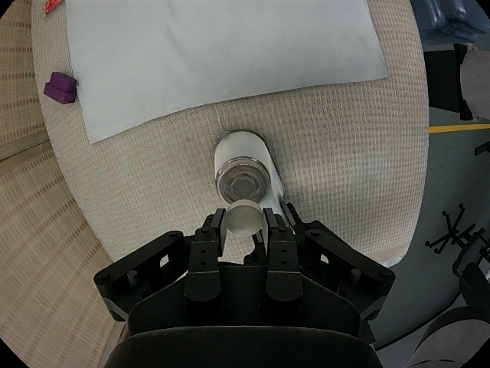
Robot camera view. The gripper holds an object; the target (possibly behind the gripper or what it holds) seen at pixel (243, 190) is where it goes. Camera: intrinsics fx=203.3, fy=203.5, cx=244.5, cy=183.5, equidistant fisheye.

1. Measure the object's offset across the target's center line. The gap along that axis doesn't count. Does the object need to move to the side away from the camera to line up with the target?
No
